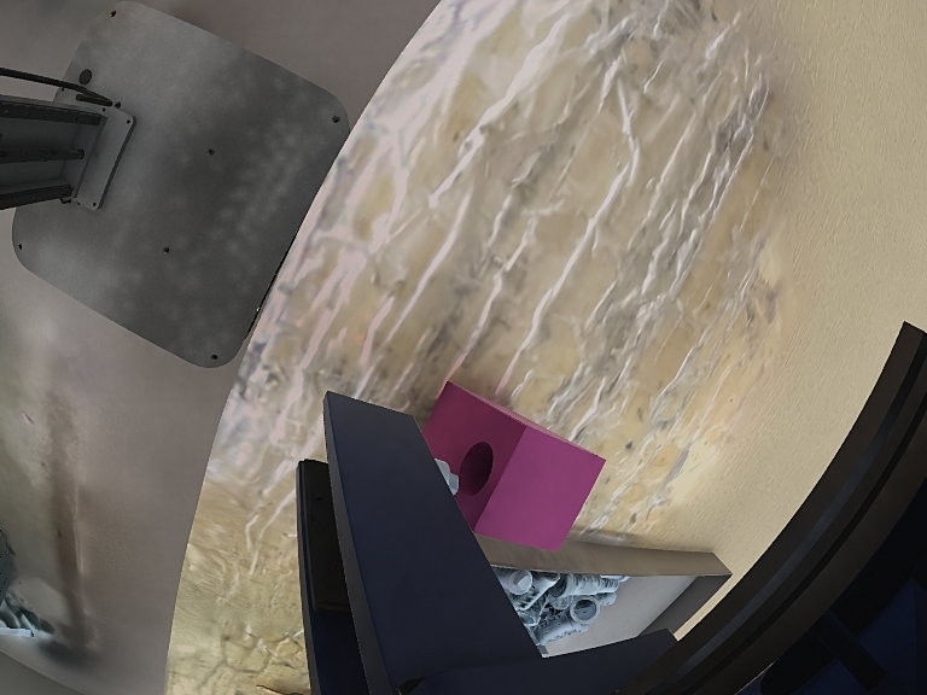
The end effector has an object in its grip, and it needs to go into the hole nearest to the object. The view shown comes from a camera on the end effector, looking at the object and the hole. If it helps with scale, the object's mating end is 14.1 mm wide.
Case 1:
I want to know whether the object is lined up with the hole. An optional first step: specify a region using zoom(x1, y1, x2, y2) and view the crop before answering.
zoom(360, 390, 540, 570)
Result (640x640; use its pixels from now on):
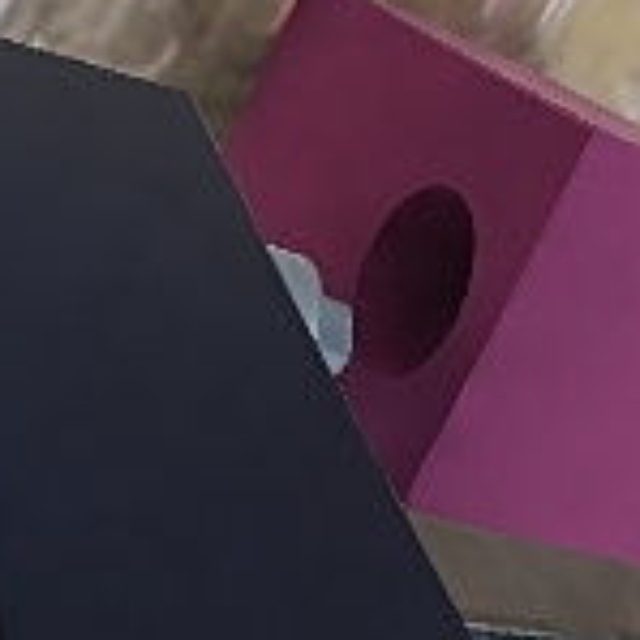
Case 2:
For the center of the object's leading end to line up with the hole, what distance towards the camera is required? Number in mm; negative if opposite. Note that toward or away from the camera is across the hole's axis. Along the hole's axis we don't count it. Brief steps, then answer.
Leading end at [332, 352], hole at [410, 281]
Gap along the axis ≈ 4.0 mm
Pushed straight in, it lands at [371, 364]
Its miss has a component of 9.7 px farther from the camera
Scale that way ≈ 6.15 px/mm
Offset = 9.7 / 6.15 = 1.6 mm
=> 1.6
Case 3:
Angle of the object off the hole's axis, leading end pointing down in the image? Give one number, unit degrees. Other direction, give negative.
-2
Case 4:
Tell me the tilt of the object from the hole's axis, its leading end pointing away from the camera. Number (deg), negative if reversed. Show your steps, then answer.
If it were straight, the object would be seen about 60° from end-on
It's seen about 68° from end-on
Its rear end leans 68 - 60 = 8° farther from the camera, so its leading end points closer to the camera
=> -8
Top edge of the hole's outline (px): [443, 185]
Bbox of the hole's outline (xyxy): [350, 185, 474, 379]
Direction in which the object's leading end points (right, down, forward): [0.88, 0.38, 0.28]
